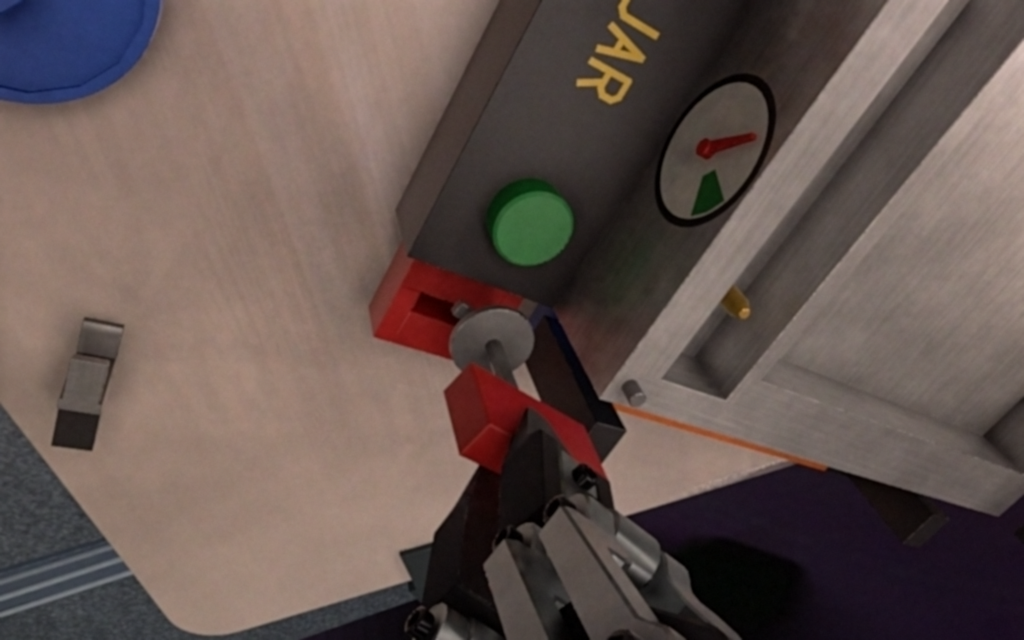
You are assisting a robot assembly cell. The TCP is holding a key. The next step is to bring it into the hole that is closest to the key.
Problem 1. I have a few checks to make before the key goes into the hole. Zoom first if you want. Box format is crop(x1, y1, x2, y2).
crop(350, 160, 650, 460)
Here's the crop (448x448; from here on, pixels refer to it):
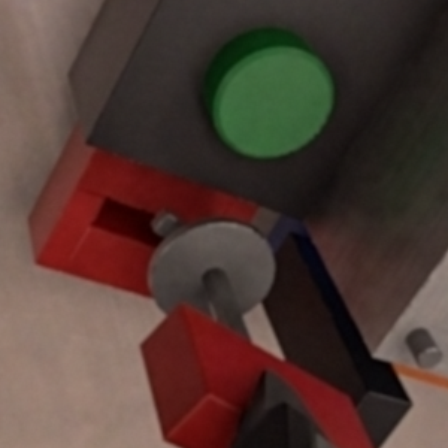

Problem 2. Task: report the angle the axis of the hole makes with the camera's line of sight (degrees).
36°

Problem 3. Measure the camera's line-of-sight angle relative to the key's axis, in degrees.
37°

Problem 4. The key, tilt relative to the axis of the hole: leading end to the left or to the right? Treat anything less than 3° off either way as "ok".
ok

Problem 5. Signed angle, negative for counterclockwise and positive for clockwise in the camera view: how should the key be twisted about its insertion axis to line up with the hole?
-13°

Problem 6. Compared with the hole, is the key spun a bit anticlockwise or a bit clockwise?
clockwise

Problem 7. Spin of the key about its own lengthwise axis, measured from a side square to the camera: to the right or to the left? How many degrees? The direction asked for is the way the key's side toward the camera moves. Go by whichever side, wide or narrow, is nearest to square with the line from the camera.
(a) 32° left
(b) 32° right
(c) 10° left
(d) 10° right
a

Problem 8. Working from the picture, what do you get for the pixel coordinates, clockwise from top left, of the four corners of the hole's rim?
[106, 198], [211, 233], [195, 259], [91, 226]

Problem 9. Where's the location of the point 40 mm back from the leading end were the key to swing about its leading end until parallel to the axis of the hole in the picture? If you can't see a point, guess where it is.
[244, 358]

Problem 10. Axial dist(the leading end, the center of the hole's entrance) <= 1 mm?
no

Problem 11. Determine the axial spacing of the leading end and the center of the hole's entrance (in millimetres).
14.5 mm

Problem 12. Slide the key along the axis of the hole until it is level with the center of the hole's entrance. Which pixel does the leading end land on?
[184, 199]

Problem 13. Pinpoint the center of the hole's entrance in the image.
[152, 229]

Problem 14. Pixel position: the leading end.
[198, 236]

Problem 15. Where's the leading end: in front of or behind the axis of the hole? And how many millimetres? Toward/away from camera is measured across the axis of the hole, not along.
in front, 4.9 mm

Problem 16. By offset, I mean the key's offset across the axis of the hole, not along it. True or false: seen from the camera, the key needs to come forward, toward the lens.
False

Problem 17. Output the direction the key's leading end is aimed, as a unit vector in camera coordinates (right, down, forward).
[-0.24, -0.56, 0.79]
